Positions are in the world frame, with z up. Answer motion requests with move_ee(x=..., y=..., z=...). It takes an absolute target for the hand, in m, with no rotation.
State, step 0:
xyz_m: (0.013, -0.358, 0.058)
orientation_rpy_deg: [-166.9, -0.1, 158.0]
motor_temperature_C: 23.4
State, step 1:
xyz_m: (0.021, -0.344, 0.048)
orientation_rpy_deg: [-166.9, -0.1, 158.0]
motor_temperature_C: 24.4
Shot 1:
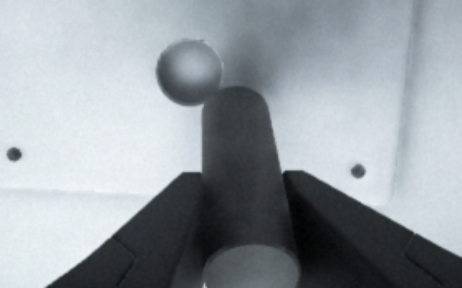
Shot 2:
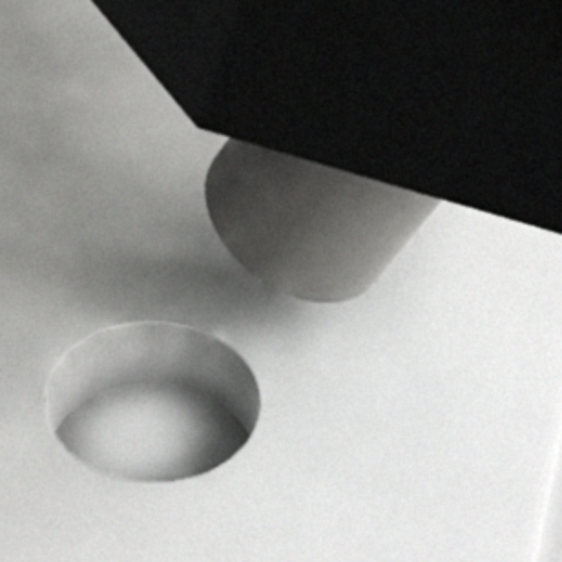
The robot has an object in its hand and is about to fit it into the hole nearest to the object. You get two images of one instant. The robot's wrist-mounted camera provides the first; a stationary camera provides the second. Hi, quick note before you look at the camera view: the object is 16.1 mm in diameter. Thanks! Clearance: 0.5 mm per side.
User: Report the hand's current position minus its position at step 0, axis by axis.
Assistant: (0.008, 0.014, -0.010)
